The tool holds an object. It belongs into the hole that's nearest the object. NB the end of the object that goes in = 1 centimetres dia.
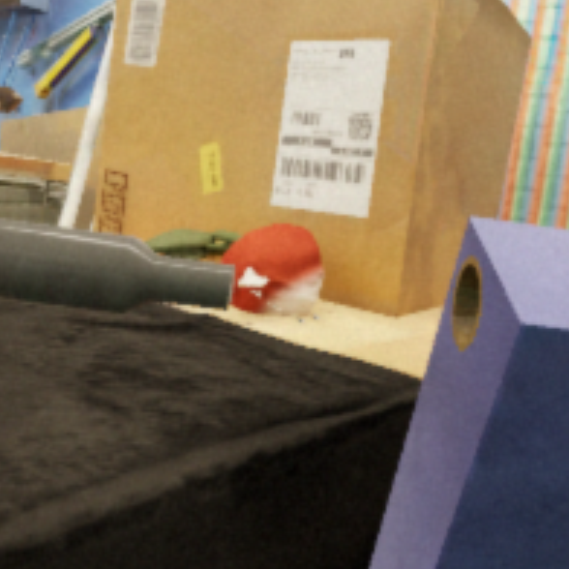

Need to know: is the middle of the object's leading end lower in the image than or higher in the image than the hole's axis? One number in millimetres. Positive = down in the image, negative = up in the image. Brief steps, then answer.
Leading end at (231, 288), hole at (466, 302)
Gap along the axis ≈ 33.8 mm
Pushed straight in, it lands at (482, 320)
Its miss has a component of 15.1 px down in the image
Scale that way ≈ 7.14 px/mm
Offset = 15.1 / 7.14 = 2.1 mm
Answer: +2.1
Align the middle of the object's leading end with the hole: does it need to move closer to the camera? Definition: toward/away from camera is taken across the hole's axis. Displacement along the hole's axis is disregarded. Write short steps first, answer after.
Leading end at (231, 288), hole at (466, 302)
Gap along the axis ≈ 33.8 mm
Pushed straight in, it lands at (482, 320)
Its miss has a component of 18.3 px closer to the camera
Scale that way ≈ 2.31 px/mm
Offset = 18.3 / 2.31 = 7.9 mm
Answer: no
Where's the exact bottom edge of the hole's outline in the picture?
(461, 342)
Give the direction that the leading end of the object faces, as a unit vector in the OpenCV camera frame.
[0.99, 0.14, 0.06]
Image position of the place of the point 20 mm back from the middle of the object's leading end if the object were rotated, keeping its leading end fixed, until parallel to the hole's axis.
(75, 268)
